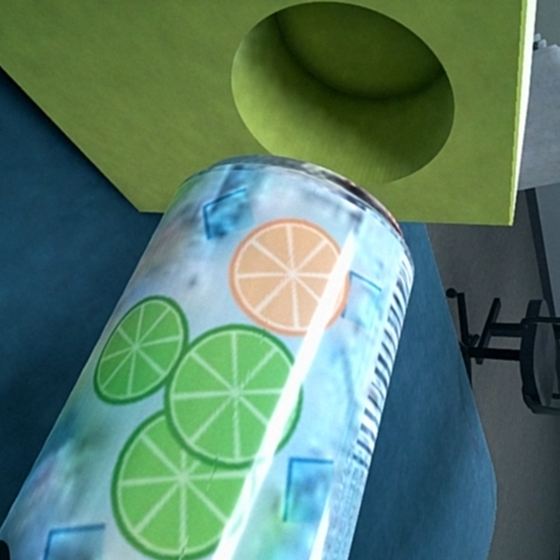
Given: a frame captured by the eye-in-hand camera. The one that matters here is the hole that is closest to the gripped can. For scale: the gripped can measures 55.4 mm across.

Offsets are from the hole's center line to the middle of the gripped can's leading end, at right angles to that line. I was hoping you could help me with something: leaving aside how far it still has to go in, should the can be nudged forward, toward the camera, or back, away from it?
forward
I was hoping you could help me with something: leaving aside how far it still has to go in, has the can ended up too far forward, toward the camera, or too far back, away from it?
back
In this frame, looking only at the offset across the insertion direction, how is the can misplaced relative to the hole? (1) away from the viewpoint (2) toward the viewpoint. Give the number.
1
